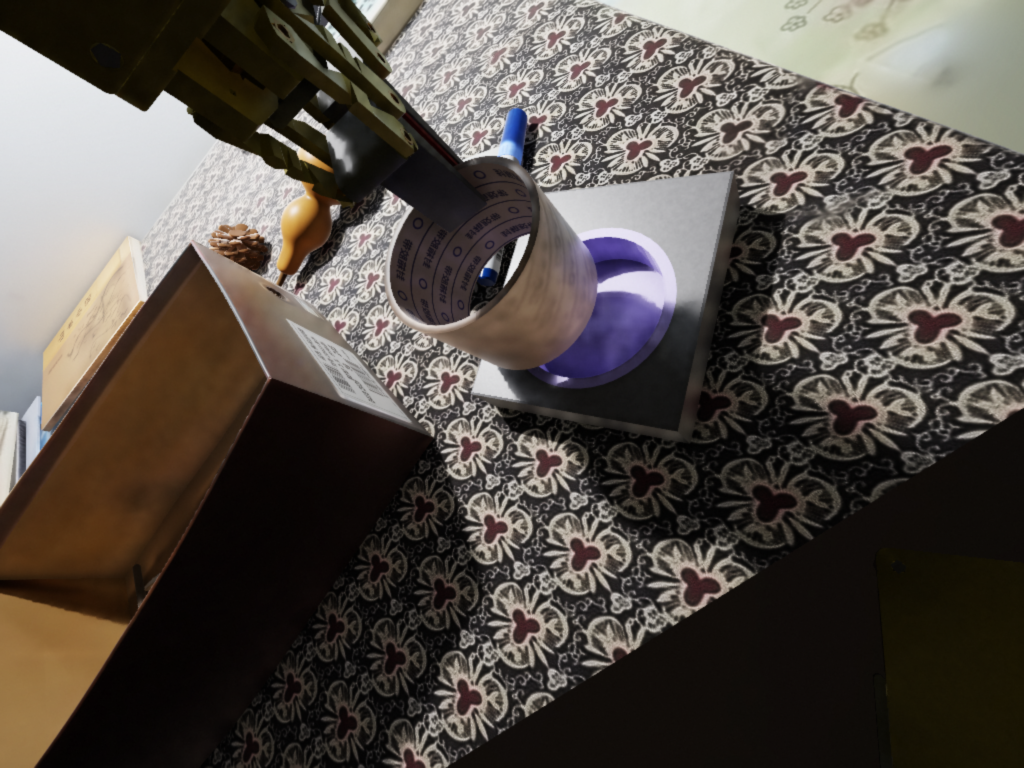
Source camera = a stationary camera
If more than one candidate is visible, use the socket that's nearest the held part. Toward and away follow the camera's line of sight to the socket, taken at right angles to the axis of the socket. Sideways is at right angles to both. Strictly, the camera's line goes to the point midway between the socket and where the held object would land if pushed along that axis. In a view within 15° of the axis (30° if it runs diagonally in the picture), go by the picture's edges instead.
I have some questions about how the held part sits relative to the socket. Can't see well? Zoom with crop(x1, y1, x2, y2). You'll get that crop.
crop(350, 80, 720, 450)
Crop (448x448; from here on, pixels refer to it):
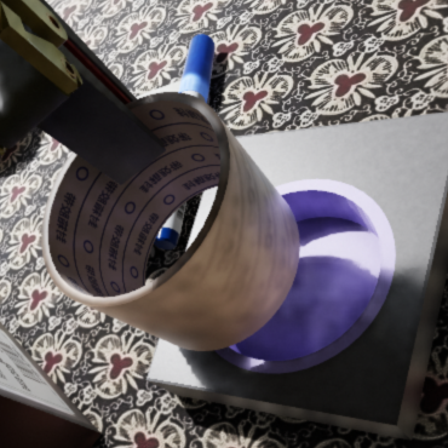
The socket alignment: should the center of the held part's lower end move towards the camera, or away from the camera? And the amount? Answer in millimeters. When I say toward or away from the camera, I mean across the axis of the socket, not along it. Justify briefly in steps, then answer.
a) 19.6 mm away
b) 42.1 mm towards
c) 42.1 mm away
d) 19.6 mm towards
Leading end at x=213, y=262, socket at x=285, y=273
Gap along the axis ≈ 15.3 mm
Pushed straight in, it lands at x=230, y=277
Its miss has a component of 35.6 px away from the camera
Scale that way ≈ 1.82 px/mm
Offset = 35.6 / 1.82 = 19.6 mm
Final answer: d
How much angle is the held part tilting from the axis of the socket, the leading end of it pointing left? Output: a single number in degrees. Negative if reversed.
-3
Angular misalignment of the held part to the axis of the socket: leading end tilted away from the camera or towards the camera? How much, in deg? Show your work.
If it were straight, the held part would be seen about 41° from end-on
It's seen about 37° from end-on
Its top leans 41 - 37 = 4° towards the camera, so its leading end points away from the camera
Final answer: Away, 4°
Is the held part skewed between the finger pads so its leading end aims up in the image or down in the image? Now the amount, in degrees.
0°
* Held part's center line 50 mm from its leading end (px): x=146, y=211
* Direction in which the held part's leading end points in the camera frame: [0.51, 0.21, 0.83]
